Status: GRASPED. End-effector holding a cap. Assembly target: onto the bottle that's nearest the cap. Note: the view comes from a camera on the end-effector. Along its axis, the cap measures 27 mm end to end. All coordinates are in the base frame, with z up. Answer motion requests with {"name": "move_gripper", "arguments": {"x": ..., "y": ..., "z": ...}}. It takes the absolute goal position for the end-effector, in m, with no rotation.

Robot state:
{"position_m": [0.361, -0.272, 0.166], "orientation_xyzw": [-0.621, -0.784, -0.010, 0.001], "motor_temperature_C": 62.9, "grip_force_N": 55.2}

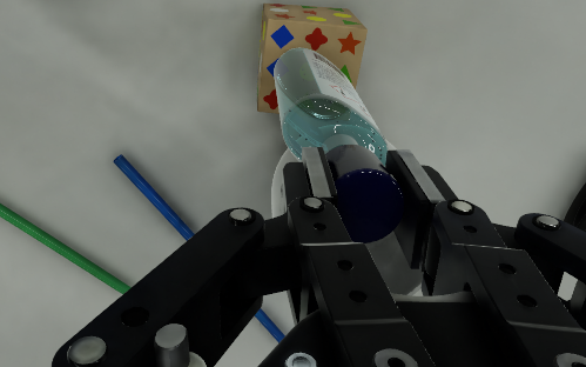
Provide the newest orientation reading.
[-0.621, -0.784, -0.010, 0.001]

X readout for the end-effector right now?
0.361 m
